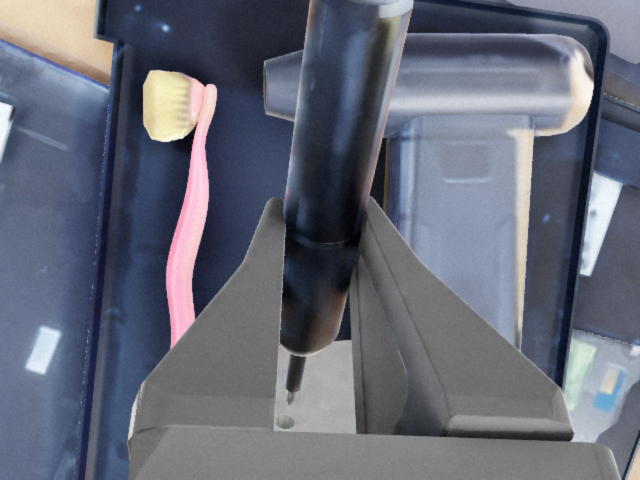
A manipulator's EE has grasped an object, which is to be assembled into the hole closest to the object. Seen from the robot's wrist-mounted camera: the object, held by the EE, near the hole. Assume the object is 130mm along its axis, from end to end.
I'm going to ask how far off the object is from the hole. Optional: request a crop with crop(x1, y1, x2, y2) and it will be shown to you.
crop(200, 300, 340, 440)
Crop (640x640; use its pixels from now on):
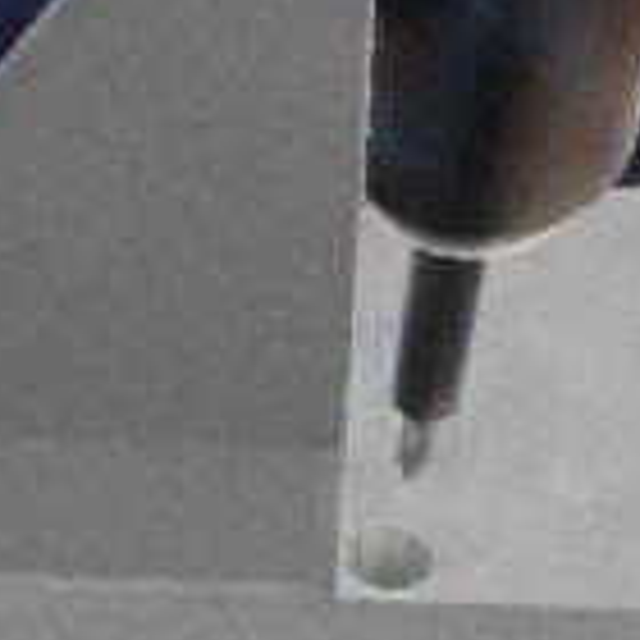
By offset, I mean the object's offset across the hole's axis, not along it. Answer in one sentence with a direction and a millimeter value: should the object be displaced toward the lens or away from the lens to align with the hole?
It should be displaced 2.0 mm away from the lens.
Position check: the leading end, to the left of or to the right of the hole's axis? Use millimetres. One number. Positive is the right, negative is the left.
0.5
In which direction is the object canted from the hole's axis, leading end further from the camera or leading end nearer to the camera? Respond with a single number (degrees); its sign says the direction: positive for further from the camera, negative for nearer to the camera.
14
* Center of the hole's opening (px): [388, 558]
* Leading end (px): [410, 479]
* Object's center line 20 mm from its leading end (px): [442, 294]
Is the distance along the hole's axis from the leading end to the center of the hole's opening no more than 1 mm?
No
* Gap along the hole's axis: 9.0 mm
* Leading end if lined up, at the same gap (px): [406, 457]
